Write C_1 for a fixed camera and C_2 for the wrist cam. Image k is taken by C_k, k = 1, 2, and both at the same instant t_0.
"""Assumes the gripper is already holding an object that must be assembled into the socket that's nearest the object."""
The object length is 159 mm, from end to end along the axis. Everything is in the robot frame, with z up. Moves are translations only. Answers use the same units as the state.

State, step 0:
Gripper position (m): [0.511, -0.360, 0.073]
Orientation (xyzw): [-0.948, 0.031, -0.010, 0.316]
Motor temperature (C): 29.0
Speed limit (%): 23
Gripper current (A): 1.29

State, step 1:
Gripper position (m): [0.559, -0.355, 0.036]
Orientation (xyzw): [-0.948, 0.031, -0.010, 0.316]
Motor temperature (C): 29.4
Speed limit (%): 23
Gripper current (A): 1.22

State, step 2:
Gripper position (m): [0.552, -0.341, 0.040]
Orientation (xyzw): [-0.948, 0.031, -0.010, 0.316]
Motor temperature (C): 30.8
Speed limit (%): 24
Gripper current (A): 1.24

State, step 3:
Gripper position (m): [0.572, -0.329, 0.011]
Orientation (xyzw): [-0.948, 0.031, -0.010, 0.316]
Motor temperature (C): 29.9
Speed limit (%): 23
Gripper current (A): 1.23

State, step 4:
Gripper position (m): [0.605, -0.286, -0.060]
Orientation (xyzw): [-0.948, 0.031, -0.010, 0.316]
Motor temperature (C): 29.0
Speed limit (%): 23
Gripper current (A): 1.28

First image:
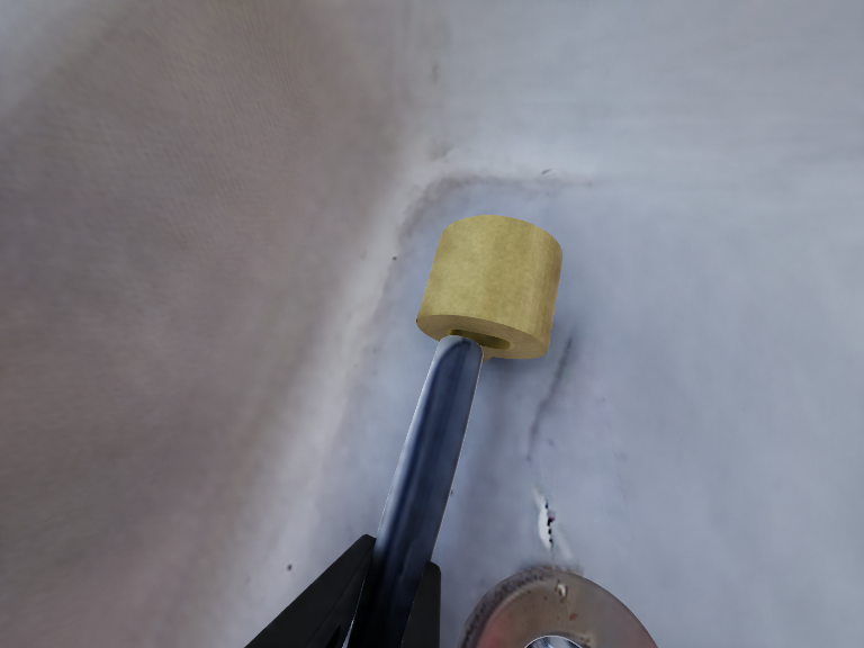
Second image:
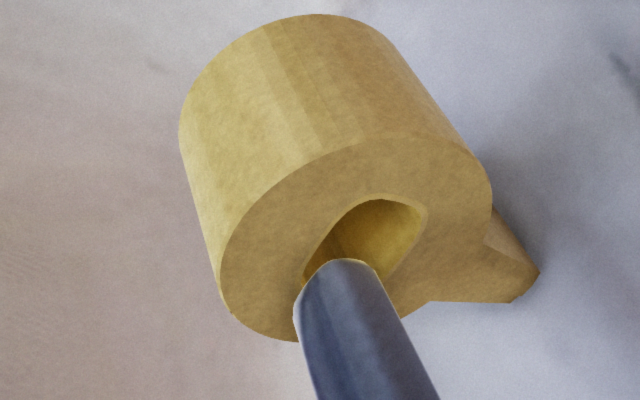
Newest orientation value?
[-0.948, 0.031, -0.010, 0.316]

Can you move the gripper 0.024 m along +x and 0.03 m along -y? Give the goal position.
[0.629, -0.316, -0.060]

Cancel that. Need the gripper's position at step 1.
[0.559, -0.355, 0.036]
